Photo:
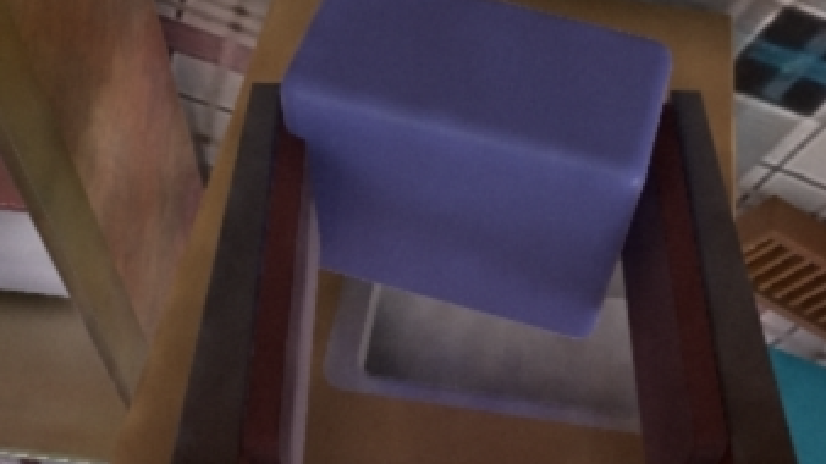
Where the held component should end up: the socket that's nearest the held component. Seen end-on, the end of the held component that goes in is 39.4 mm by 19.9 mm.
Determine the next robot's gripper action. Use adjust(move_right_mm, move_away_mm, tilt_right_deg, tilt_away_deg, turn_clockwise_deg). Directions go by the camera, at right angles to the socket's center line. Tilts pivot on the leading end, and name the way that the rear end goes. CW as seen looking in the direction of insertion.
adjust(9.4, 0.2, 0, 3, -8)

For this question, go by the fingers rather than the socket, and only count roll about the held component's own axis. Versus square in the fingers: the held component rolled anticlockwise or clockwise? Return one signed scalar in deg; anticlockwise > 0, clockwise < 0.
-17

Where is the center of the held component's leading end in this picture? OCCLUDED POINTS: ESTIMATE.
[465, 244]

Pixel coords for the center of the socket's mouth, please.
[520, 319]

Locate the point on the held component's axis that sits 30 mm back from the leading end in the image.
[477, 115]

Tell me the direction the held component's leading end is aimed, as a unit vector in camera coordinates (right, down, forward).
[-0.07, 0.56, 0.82]

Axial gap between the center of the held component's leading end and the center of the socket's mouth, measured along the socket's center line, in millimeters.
18.1 mm

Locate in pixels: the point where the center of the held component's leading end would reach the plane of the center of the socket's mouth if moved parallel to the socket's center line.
[457, 309]

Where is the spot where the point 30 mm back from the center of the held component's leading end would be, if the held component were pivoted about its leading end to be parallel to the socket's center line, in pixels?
[481, 104]

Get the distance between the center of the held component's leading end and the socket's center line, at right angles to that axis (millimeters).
9.4 mm
